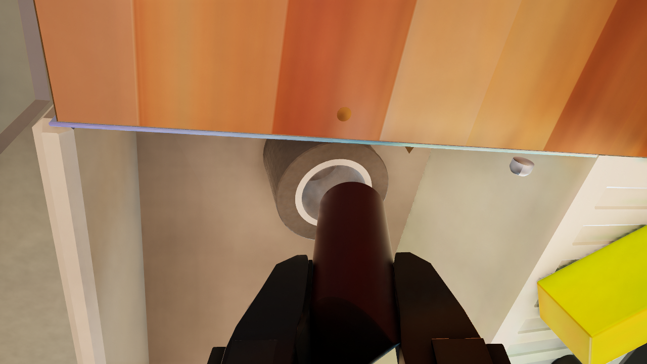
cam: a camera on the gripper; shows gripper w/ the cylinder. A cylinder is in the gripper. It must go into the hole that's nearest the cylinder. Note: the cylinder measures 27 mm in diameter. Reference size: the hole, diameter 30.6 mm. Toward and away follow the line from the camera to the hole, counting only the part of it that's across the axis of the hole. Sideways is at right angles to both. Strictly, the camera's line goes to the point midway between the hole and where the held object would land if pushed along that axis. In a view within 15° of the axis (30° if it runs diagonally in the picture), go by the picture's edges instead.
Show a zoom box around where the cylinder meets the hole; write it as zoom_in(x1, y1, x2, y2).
zoom_in(260, 44, 580, 364)
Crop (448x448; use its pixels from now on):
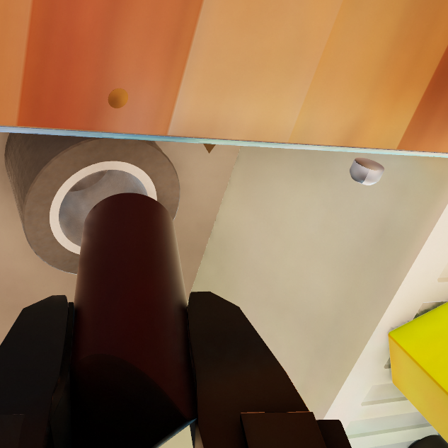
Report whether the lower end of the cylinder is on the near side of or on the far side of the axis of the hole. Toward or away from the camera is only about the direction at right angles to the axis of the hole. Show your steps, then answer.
Leading end at (128,232), hole at (104,211)
Gap along the axis ≈ 18.5 mm
Pushed straight in, it lands at (110,199)
Its miss has a component of 7.0 px to the near side
Scale that way ≈ 2.47 px/mm
Offset = 7.0 / 2.47 = 2.8 mm
Final answer: Near side
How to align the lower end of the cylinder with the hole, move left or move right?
Left
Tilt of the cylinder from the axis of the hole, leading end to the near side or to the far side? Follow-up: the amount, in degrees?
12° to the far side
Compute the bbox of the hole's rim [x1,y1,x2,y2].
[58, 169, 148, 249]
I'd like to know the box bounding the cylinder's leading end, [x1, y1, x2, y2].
[82, 191, 174, 269]
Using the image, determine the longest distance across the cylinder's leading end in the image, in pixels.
92
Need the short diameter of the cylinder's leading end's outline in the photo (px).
78
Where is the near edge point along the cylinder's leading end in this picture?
(110,194)
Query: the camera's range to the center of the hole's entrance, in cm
17.6 cm
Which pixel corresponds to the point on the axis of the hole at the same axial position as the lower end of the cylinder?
(122,244)
